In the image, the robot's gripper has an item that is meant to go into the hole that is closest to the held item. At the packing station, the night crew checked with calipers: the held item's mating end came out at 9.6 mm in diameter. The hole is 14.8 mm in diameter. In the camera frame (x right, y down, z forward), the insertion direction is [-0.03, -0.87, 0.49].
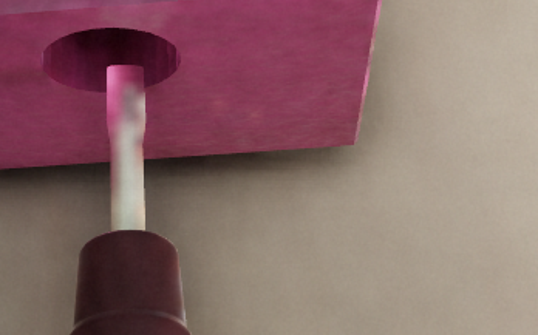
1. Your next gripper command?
Swing the item's tail end 12° away from the camera, pivoting on its leading end. Then push it straight in.
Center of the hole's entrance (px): (110, 61)
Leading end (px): (125, 67)
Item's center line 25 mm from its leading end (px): (128, 281)
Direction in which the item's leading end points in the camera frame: [-0.03, -0.75, 0.66]
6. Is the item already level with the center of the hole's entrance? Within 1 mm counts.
Yes
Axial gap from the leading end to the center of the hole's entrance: 0.5 mm
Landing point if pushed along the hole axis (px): (125, 62)
